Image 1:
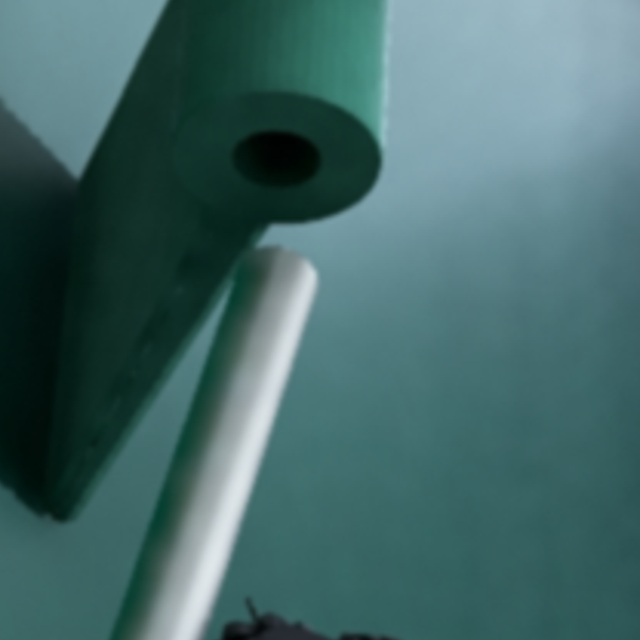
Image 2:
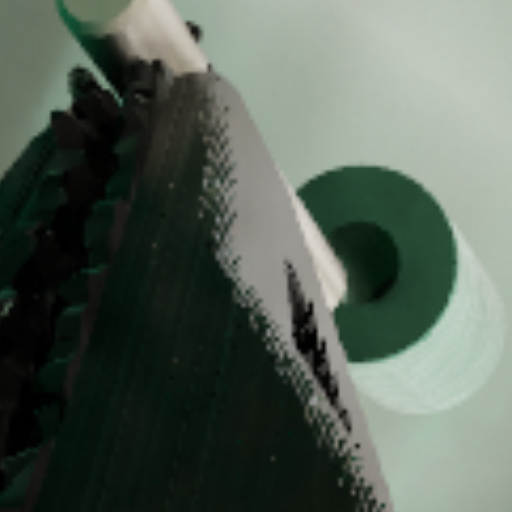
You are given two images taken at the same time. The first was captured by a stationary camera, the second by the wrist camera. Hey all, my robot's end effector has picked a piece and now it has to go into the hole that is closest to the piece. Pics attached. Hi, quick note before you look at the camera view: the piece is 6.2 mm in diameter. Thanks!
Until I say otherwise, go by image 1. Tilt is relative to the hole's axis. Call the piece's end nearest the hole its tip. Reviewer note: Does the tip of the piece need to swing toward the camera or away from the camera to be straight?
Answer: The tip needs to swing 3° toward the camera.

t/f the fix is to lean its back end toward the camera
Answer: false

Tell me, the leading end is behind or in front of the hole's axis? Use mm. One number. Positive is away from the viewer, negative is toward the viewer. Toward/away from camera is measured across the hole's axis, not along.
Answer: 4

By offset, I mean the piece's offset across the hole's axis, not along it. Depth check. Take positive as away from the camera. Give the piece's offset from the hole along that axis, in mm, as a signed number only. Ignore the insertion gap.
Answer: +4

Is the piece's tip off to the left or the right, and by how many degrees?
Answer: The right, 11°

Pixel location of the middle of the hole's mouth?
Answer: [276, 159]

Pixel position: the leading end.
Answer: [280, 268]

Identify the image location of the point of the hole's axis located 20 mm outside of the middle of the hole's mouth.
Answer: [263, 368]

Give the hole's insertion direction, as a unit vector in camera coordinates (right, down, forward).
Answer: [0.09, -0.78, 0.63]

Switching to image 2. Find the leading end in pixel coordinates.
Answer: [309, 286]

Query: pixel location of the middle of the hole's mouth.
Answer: [358, 263]

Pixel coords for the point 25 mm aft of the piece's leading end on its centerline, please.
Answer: [227, 168]

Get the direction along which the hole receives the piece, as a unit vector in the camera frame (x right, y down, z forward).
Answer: [0.16, 0.24, 0.96]

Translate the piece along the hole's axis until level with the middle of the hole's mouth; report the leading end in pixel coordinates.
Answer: [324, 299]

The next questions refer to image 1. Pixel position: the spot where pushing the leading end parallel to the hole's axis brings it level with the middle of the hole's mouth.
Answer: [285, 192]
